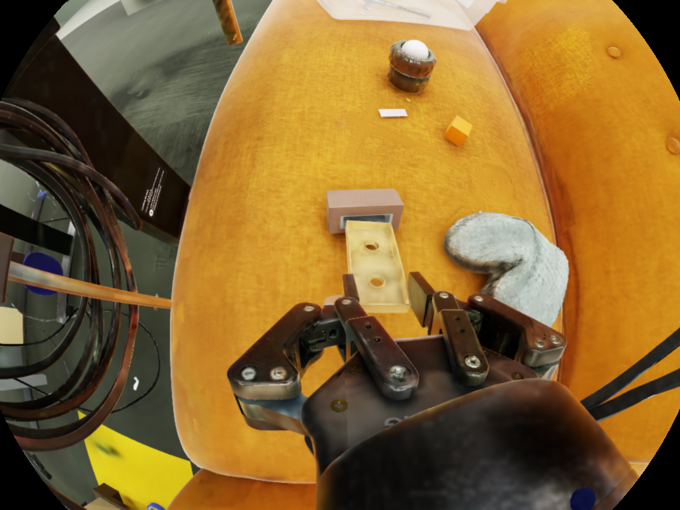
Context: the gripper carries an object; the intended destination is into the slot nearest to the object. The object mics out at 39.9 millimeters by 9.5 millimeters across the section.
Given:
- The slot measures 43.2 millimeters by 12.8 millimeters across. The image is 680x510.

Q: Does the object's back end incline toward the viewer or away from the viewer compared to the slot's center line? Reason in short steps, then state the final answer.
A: If it were straight, the object would be seen about 41° from end-on
It's seen about 38° from end-on
Its back end leans 41 - 38 = 3° toward the viewer, so its leading end points away from the viewer
So: toward

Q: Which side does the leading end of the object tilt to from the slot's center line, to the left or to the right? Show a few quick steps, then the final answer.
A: Leading end at (368, 225)
50 mm back along its center line: (375, 267)
If it were straight, that would be at (381, 268)
The difference has a component of 6.3 px to the left
At about 1.34 px/mm, that's 6.3 / 1.34 = 4.7 mm
Its back end leans asin(4.7 / 50) = 5° that way, so its leading end points to the right
So: right
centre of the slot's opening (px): (366, 221)
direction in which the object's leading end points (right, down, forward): [-0.02, -0.70, 0.71]
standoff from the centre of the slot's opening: 8.3 mm
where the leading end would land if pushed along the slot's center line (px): (366, 219)
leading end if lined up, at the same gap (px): (368, 227)
